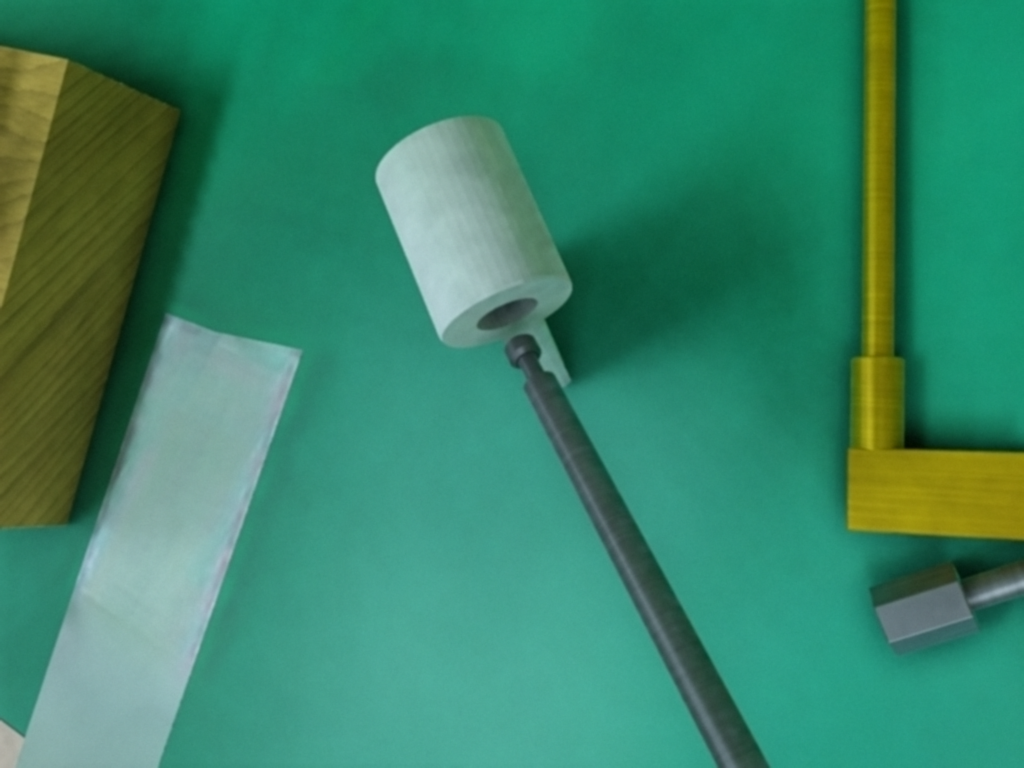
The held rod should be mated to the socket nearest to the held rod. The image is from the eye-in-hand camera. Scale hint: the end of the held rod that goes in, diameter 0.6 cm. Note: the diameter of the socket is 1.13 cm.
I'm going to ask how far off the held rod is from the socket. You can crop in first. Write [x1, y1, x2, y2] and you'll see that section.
[390, 250, 630, 490]
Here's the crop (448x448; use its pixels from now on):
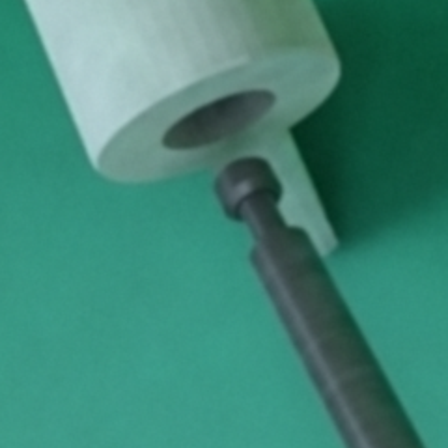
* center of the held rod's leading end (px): (240, 174)
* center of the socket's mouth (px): (219, 120)
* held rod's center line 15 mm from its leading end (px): (299, 286)
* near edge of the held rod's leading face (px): (230, 155)
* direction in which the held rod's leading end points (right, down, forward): [-0.35, -0.70, 0.63]
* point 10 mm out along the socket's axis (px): (260, 217)
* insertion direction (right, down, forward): [-0.38, -0.89, 0.26]
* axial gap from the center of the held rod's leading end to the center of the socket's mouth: 0.33 cm
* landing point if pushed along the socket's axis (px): (227, 144)
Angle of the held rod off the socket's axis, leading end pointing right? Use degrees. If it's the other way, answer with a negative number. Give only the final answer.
-4
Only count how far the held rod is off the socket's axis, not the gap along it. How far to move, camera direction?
7.4 mm toward the camera.
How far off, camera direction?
7.4 mm too far from the camera.
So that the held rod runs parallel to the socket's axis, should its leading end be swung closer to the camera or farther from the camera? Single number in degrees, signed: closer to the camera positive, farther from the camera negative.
+24
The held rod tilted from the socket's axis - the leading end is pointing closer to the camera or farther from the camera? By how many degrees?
24 degrees farther
